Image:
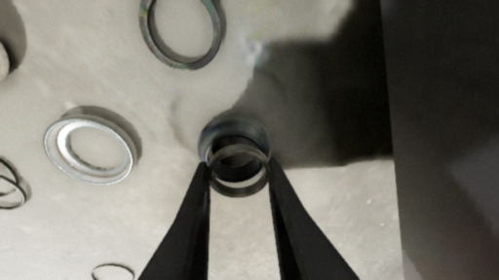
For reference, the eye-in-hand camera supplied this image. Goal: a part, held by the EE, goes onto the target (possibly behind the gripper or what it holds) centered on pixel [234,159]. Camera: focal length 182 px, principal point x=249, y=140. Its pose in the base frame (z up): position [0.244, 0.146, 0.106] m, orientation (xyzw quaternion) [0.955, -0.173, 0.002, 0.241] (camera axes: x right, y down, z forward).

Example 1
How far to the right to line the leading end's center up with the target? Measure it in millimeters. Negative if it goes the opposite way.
-2
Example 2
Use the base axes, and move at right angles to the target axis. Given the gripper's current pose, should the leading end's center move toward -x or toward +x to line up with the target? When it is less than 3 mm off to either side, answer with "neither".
neither
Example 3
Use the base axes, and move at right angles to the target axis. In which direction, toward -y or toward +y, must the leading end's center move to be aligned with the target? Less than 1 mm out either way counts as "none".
+y
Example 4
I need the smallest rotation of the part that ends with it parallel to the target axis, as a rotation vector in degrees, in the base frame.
[-4, 1, 0]
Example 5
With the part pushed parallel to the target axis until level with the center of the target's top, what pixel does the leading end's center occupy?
x=238, y=164
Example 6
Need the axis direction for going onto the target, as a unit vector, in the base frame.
[0.00, 0.00, -1.00]
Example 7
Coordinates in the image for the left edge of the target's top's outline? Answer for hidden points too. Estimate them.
x=203, y=161
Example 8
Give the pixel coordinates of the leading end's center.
x=238, y=169
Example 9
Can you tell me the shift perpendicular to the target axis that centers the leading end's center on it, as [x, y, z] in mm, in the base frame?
[-0.7, 4.0, 0.0]
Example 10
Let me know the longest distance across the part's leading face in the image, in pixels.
61
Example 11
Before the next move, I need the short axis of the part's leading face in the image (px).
46
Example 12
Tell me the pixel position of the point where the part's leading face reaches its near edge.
x=237, y=143
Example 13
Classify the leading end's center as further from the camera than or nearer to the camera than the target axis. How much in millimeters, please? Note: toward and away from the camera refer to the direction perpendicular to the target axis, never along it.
4 mm further
